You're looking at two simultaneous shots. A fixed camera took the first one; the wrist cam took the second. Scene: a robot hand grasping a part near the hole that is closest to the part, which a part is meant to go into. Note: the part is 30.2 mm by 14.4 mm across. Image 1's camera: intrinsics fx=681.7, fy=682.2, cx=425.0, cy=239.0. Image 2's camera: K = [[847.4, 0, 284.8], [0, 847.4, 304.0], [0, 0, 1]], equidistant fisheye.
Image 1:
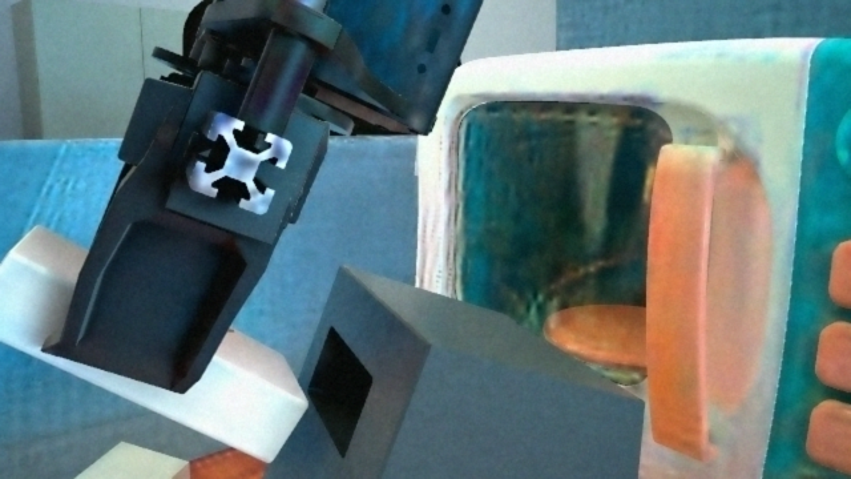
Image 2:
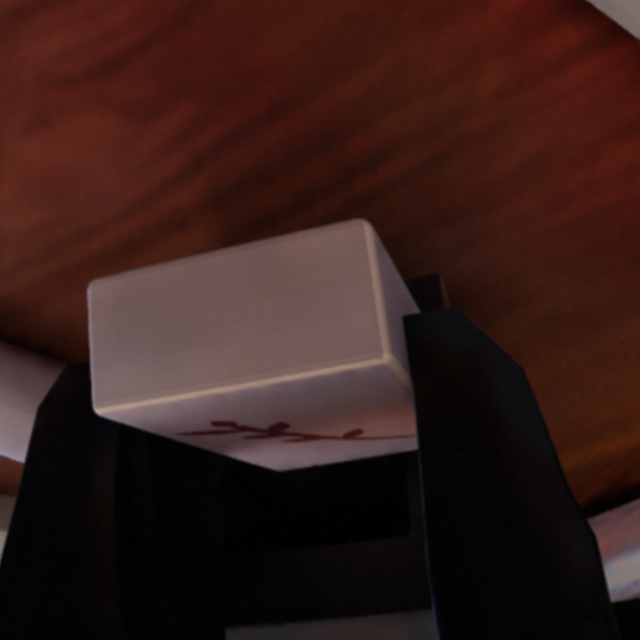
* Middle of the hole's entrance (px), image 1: (336, 385)
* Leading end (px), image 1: (279, 405)
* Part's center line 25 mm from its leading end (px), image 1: (175, 354)
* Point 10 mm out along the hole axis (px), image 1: (291, 375)
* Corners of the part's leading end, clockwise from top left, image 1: (285, 355), (312, 405), (271, 467), (251, 406)
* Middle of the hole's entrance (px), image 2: (311, 499)
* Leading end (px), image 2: (360, 414)
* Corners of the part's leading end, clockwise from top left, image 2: (266, 387), (445, 354), (459, 443), (275, 472)
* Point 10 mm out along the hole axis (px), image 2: (291, 480)
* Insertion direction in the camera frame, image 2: [0.33, 0.49, 0.81]
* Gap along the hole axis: 7 mm
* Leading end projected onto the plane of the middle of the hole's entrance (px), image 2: (370, 430)
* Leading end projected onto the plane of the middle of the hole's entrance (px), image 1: (308, 411)
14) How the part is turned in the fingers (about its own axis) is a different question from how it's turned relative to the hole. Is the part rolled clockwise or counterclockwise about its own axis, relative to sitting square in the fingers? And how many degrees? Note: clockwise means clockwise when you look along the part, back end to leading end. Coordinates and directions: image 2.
1 deg counterclockwise
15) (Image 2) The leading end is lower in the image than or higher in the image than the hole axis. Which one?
Higher
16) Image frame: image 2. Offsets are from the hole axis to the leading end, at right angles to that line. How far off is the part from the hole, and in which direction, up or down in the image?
11 mm up
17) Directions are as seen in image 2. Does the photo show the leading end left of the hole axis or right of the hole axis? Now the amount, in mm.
10 mm right
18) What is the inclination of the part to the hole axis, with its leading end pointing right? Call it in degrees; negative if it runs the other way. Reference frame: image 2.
-1
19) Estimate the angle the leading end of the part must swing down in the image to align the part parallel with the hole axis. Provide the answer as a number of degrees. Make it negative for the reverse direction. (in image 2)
+14
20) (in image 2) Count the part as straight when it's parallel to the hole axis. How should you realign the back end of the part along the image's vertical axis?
Tilt it up
